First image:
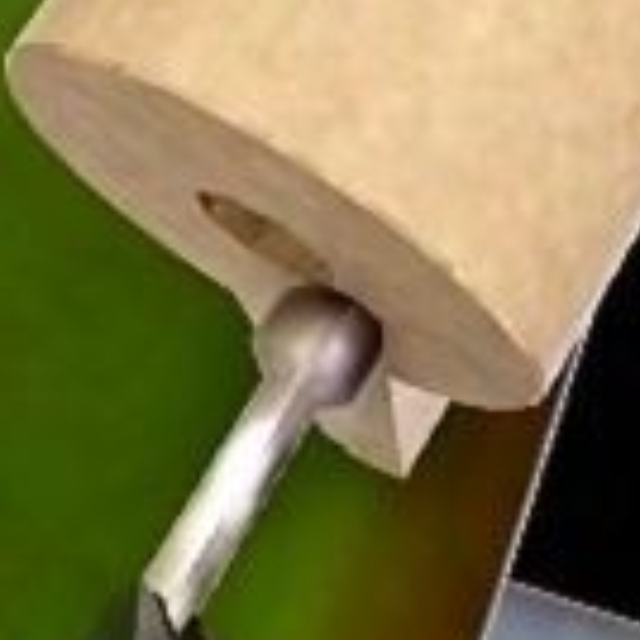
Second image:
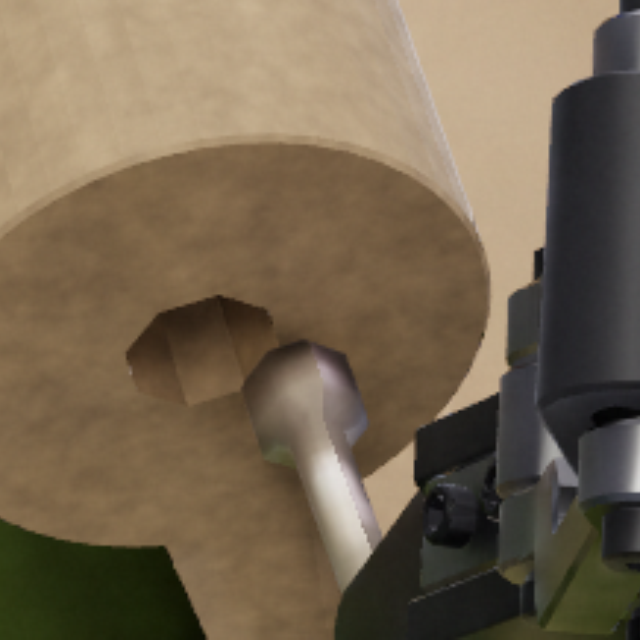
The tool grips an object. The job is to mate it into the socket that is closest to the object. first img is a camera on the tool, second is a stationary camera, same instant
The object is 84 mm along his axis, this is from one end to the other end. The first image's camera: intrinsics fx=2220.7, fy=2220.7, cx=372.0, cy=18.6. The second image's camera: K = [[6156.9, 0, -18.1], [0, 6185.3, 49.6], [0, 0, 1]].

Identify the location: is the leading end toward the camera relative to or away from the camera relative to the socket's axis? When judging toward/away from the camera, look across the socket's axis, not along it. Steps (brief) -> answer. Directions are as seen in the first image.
The first image: leading end at x=342, y=308, socket at x=266, y=238
The second image: leading end at x=293, y=375, socket at x=202, y=351
Let g be the gap along the axis, d the offset away from the first image's camera, and s the offset to the right in the first image
s ≈ 9.0 mm
In the first image it looks 1.6 mm out along the axis: 0.97 g + 0.23 d - 0.01 s = 1.6
In the second image it looks 4.6 mm out along the axis: 0.76 g + 0.62 d + 0.19 s = 4.6
Solving: g = 0.9 mm, d = 3.6 mm
=> away
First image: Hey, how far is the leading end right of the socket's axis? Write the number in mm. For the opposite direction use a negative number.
9.0
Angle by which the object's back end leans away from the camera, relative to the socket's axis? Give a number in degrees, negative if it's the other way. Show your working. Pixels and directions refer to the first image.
If it were straight, the object would be seen about 77° from end-on
It's seen about 73° from end-on
Its back end leans 77 - 73 = 4° toward the camera, so its leading end points away from the camera
=> -4
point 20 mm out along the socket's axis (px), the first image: x=142, y=432
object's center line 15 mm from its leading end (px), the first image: x=256, y=451
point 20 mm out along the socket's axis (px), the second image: x=250, y=512
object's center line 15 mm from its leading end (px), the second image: x=334, y=486
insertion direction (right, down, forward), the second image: [-0.19, -0.70, 0.69]
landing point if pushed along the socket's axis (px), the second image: x=291, y=369
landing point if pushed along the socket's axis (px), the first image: x=346, y=300
